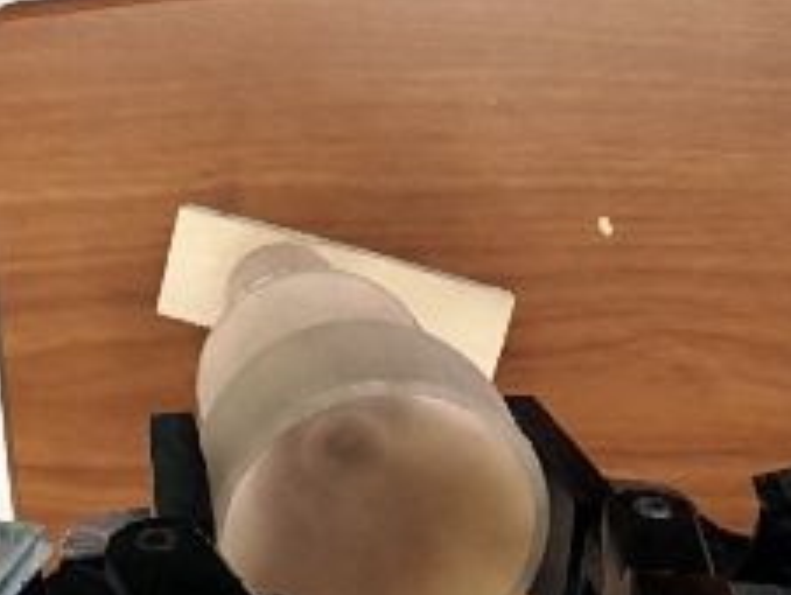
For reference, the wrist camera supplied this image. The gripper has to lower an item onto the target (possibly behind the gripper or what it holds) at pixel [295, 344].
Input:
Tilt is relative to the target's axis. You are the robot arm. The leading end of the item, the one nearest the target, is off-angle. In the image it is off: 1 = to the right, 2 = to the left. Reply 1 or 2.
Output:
2
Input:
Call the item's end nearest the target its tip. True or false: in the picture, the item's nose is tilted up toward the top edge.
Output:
True
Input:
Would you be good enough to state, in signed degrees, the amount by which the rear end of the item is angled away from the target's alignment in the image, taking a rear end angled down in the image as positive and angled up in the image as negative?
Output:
+10.6°
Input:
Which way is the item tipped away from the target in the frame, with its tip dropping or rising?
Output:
rising
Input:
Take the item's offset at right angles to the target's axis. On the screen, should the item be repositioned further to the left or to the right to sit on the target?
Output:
It should be repositioned further to the left.
